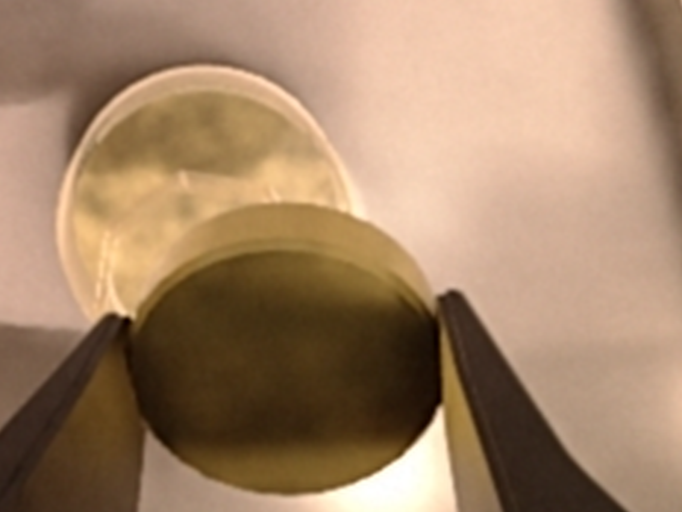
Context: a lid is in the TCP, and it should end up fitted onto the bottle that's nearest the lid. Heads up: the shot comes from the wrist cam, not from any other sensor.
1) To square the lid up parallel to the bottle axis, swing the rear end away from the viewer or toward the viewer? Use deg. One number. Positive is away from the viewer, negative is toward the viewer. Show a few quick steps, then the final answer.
Leading end at (287, 337)
10 mm back along its center line: (284, 384)
If it were straight, that would be at (296, 374)
The difference has a component of 9.2 px away from the viewer
At about 7.67 px/mm, that's 9.2 / 7.67 = 1.2 mm
Its rear end leans asin(1.2 / 10) = 7° that way, so its leading end points toward the viewer
So: -7
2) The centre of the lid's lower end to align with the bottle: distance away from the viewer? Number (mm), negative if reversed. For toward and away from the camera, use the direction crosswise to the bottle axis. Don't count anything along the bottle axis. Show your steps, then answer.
Leading end at (287, 337), bottle at (208, 291)
Gap along the axis ≈ 12.0 mm
Pushed straight on, it lands at (279, 299)
Its miss has a component of 16.5 px away from the viewer
Scale that way ≈ 6.82 px/mm
Offset = 16.5 / 6.82 = 2.4 mm
So: -2.4
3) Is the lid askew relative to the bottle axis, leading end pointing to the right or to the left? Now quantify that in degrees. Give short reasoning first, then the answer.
Leading end at (287, 337)
10 mm back along its center line: (284, 384)
If it were straight, that would be at (296, 374)
The difference has a component of 13.2 px to the left
At about 8.94 px/mm, that's 13.2 / 8.94 = 1.5 mm
Its rear end leans asin(1.5 / 10) = 9° that way, so its leading end points to the right
So: 9 deg right
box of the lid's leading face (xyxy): [138, 202, 439, 450]
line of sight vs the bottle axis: 22 deg
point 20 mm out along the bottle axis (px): (211, 358)
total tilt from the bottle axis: 11 deg
